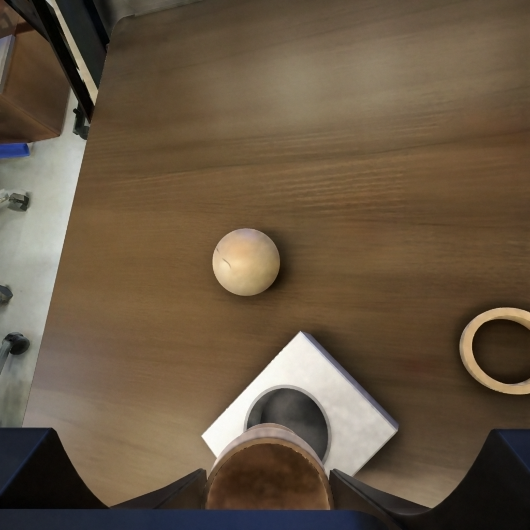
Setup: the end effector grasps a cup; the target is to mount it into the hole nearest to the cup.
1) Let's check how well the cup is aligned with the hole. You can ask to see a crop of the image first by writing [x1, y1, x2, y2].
[100, 280, 350, 530]
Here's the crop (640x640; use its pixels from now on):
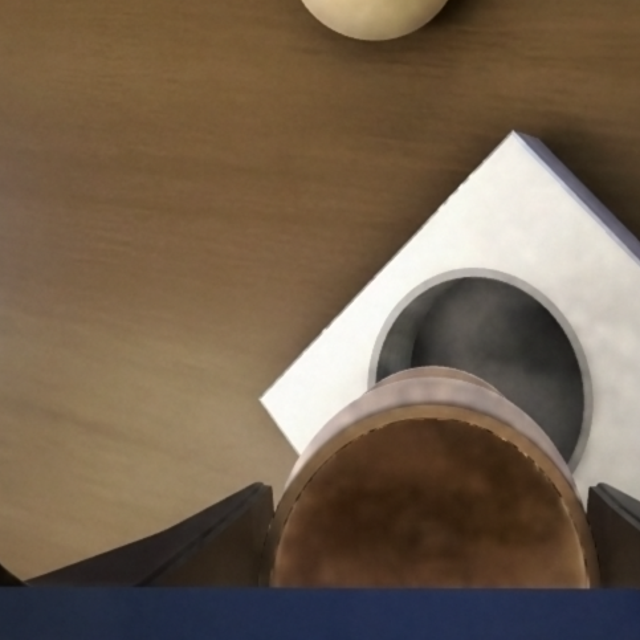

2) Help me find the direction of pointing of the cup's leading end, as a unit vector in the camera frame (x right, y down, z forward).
[0.01, 0.26, 0.97]

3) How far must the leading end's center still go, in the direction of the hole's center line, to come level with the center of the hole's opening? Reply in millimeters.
11.3 mm

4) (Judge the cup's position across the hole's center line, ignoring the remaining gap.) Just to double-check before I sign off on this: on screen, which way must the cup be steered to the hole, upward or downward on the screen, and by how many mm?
Upward, 14.6 mm

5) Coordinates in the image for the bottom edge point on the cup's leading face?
[432, 604]

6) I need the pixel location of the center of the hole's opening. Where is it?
[475, 390]

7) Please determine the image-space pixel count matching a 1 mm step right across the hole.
4.7

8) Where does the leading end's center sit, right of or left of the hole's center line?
left

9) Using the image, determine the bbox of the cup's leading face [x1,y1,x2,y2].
[324, 365, 539, 603]

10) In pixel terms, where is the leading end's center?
[431, 481]

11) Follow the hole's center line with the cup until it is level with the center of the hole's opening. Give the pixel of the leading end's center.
[450, 467]
